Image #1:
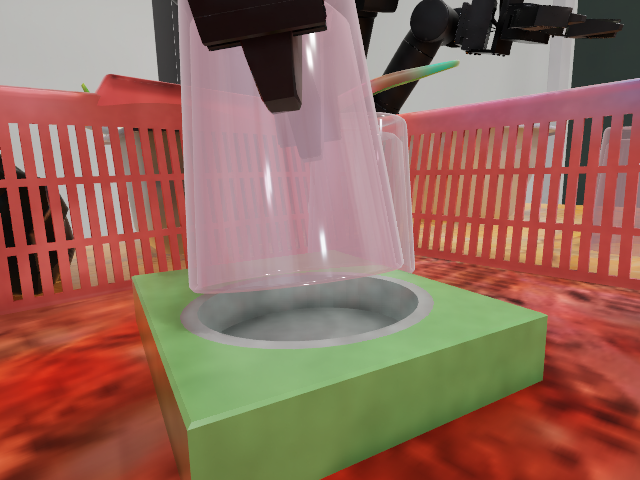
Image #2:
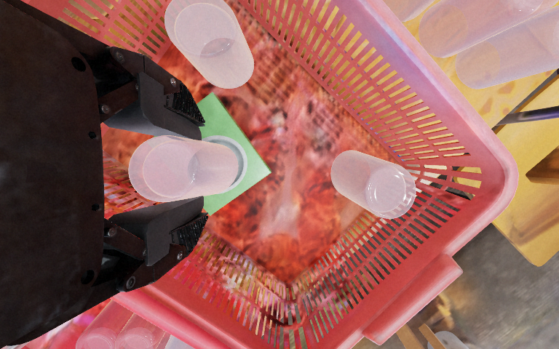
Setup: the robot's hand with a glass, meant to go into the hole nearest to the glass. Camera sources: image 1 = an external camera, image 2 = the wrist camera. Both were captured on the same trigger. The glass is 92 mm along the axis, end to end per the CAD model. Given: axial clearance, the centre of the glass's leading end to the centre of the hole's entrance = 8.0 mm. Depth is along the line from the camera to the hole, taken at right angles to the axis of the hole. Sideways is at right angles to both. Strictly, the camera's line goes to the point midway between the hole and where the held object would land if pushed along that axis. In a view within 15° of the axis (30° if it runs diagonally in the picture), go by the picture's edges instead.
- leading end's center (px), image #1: x=301, y=277
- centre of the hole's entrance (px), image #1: x=311, y=299
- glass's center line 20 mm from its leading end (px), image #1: x=294, y=213
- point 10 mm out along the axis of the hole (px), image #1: x=310, y=269
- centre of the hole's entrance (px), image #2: x=215, y=165
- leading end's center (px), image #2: x=212, y=169
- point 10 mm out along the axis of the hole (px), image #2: x=213, y=167
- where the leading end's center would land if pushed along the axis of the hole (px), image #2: x=214, y=168
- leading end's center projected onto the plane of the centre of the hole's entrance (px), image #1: x=302, y=302
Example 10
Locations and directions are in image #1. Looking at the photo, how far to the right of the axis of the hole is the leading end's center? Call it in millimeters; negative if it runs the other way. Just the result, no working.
-2.9
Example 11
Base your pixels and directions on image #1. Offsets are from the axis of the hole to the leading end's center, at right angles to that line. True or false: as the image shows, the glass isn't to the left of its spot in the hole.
False
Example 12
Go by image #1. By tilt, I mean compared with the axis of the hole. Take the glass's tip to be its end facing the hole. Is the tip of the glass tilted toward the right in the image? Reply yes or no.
yes
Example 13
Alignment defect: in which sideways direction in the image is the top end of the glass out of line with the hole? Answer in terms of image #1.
Left
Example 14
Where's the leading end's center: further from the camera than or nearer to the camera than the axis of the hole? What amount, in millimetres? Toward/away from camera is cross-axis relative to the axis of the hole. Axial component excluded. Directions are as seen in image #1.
2.7 mm nearer
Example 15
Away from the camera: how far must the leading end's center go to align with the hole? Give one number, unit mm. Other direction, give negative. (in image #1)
2.7
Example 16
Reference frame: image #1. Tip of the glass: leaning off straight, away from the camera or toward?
Toward
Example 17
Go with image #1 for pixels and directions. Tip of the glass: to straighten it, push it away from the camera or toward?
Away
